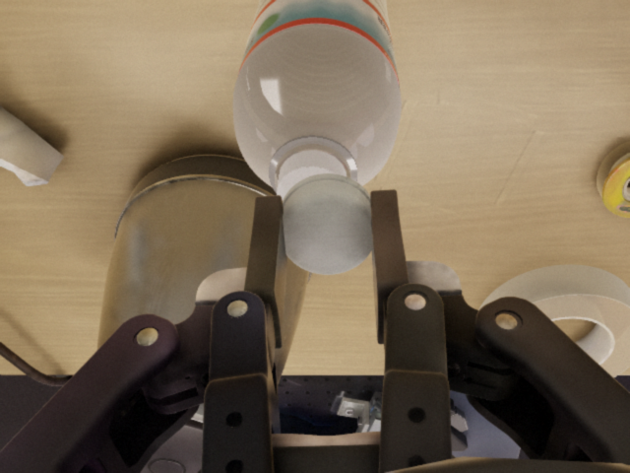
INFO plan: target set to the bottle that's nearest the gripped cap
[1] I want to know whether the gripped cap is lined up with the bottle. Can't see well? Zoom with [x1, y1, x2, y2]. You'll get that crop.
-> [260, 70, 450, 260]
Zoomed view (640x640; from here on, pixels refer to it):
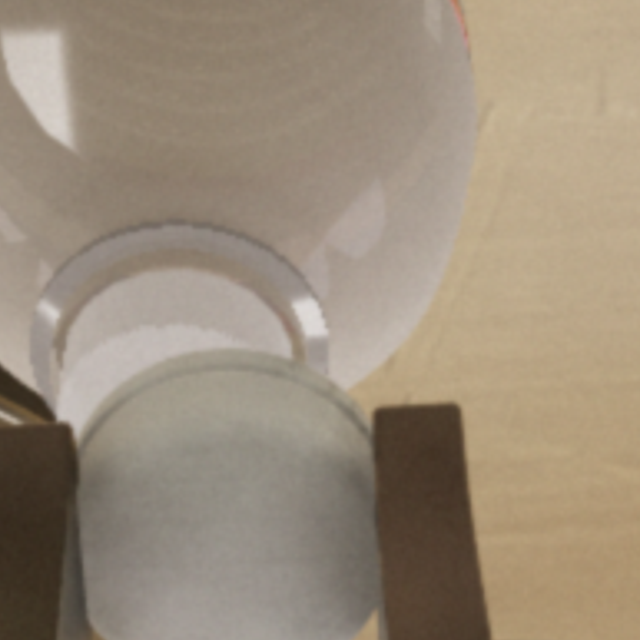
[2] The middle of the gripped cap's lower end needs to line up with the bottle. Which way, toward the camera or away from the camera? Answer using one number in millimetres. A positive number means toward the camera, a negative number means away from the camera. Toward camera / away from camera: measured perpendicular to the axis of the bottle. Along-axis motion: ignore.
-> -3
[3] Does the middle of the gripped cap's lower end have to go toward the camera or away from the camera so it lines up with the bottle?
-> away
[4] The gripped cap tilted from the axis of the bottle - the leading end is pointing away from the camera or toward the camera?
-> away
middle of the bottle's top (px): (175, 423)
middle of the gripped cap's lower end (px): (228, 492)
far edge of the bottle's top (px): (172, 515)
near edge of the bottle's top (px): (178, 324)
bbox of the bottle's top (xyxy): [57, 325, 293, 513]
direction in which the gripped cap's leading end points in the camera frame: [0.02, -0.54, 0.84]
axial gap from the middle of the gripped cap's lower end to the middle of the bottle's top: 14 mm
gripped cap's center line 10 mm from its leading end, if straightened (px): (226, 568)
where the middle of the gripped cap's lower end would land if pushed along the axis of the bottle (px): (230, 397)
